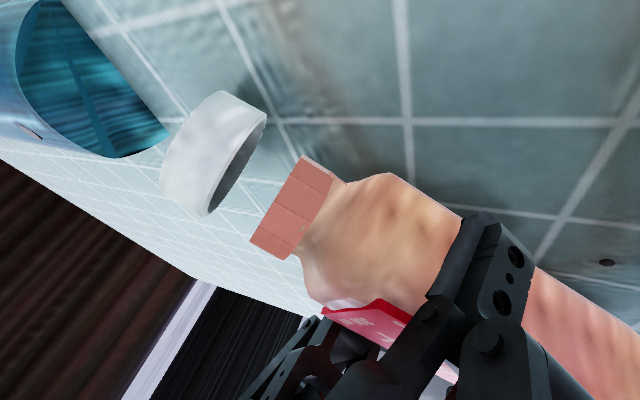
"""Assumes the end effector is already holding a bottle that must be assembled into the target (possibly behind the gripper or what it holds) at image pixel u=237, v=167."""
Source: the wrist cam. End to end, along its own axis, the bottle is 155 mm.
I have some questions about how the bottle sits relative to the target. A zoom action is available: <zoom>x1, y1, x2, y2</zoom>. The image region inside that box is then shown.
<zoom>110, 0, 480, 370</zoom>
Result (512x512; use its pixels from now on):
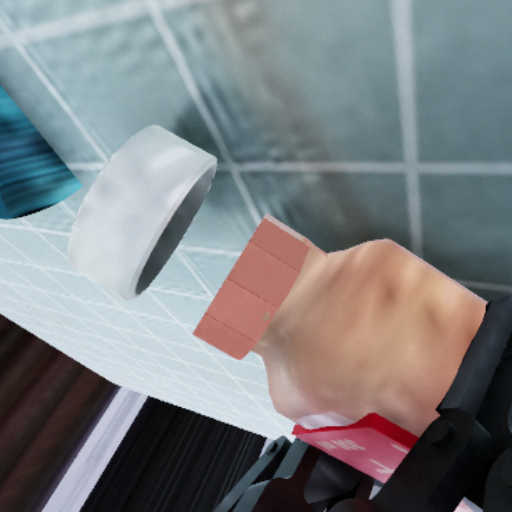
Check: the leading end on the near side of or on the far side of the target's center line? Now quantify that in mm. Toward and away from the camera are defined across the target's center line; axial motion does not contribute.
Unclear from this view: somewhere between 9.0 mm to the near side and 3.0 mm to the far side. A closer look or another angle would help.
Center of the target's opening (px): (176, 231)
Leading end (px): (228, 273)
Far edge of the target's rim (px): (183, 236)
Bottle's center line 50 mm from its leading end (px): (386, 366)
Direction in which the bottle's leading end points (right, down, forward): [-0.84, -0.51, -0.15]
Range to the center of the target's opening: 10.3 cm
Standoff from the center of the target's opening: 16.6 mm
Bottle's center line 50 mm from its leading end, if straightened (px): (385, 364)
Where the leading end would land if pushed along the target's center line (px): (170, 239)
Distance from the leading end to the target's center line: 3.8 mm
